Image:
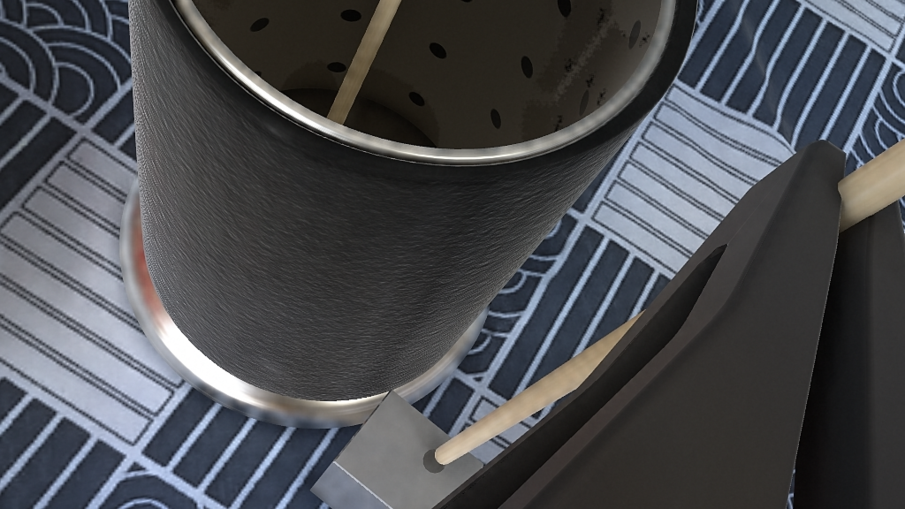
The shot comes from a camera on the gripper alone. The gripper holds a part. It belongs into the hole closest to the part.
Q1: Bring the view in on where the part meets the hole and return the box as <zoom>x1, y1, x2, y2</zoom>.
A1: <zoom>390, 409, 490, 509</zoom>
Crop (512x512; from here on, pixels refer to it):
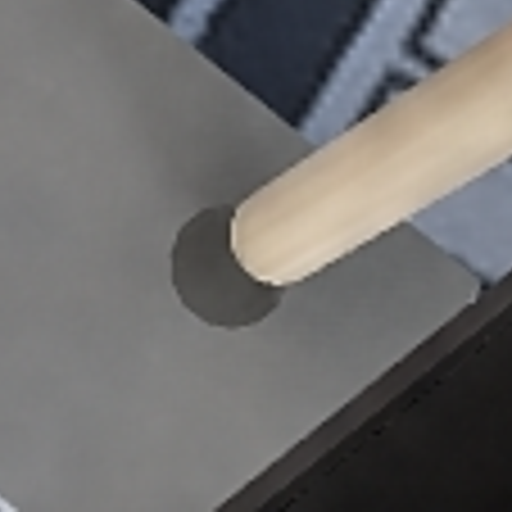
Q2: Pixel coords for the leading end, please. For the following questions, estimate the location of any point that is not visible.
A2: [274, 237]
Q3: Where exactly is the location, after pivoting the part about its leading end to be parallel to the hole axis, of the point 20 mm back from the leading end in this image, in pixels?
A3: [374, 162]
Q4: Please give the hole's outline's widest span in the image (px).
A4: 125
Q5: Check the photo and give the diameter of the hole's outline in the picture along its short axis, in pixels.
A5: 118
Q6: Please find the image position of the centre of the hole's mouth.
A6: [230, 265]
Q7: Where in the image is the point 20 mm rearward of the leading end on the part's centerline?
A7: [372, 176]
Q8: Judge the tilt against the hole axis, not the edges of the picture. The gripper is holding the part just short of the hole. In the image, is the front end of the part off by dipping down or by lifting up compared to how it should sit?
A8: up
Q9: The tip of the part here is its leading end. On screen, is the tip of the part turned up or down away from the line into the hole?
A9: up
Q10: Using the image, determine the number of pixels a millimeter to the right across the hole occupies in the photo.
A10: 19.0
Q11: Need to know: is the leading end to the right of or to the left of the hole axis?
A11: Right
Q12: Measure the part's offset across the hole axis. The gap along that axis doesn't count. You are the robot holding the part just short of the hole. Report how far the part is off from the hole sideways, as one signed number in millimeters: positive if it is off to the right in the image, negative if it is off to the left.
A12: +1.7 mm
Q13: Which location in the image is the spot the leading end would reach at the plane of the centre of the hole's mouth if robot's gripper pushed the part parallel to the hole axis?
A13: [263, 246]
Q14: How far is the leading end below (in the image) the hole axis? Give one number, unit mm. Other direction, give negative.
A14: -1.1
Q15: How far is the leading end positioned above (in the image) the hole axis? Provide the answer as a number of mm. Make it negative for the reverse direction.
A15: 1.1
